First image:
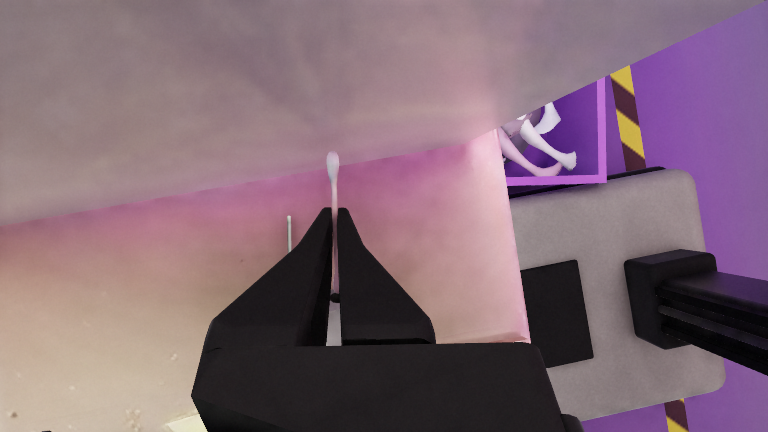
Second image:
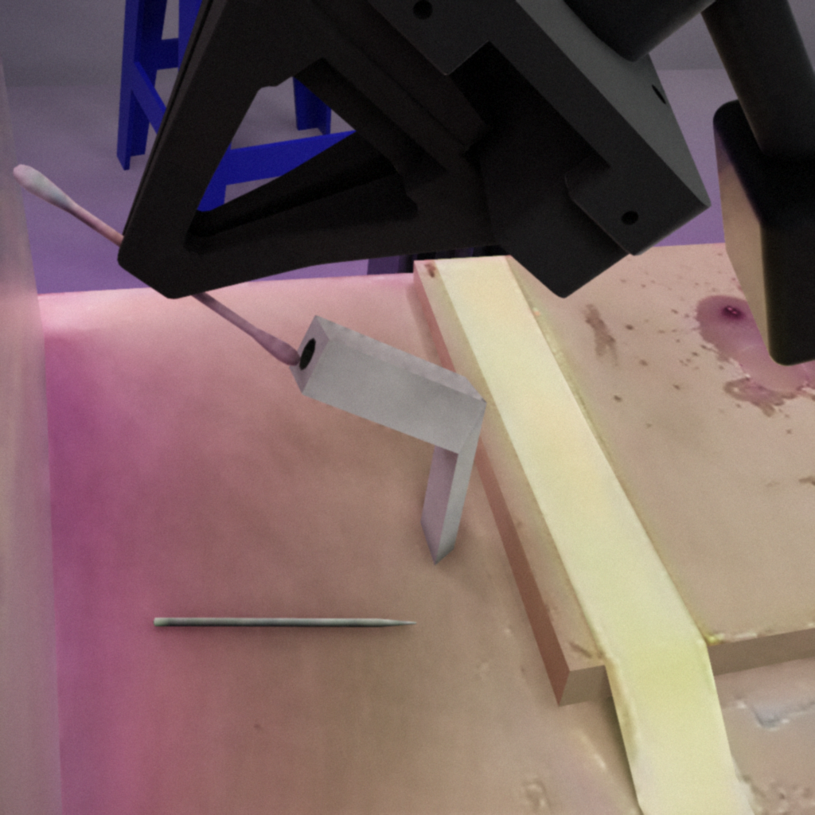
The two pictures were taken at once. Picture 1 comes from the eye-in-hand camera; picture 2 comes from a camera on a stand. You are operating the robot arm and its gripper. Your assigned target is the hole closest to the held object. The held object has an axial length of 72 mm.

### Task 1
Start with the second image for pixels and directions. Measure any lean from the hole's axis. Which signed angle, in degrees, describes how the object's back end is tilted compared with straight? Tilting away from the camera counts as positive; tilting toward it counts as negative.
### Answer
-9.7°
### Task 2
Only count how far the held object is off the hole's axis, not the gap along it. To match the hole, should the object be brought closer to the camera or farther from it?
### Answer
Closer
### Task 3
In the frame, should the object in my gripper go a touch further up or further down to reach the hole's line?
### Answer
up
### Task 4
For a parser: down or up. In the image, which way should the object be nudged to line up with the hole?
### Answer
up
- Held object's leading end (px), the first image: (338, 292)
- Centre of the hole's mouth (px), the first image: (338, 297)
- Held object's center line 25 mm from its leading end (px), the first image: (336, 252)
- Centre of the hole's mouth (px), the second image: (307, 354)
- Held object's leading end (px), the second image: (298, 362)
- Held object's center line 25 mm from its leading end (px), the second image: (211, 302)
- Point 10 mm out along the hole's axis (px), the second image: (266, 338)
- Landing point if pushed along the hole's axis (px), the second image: (300, 363)
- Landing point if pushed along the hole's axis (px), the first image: (338, 293)
